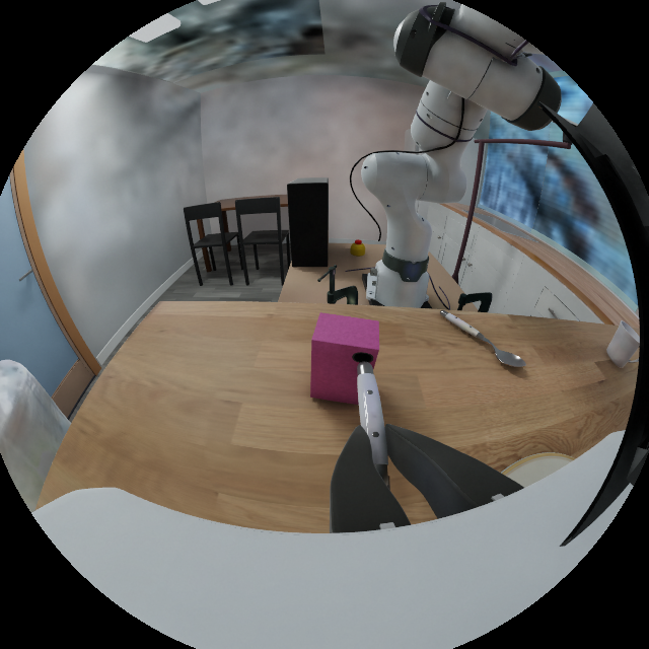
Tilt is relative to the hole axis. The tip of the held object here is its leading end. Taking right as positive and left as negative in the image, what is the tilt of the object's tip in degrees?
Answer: -8.9°

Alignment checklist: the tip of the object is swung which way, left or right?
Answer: left

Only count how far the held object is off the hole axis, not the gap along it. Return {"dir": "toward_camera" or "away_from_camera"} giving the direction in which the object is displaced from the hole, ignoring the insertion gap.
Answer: {"dir": "toward_camera"}

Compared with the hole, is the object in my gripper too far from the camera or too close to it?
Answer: It's too close to the camera.
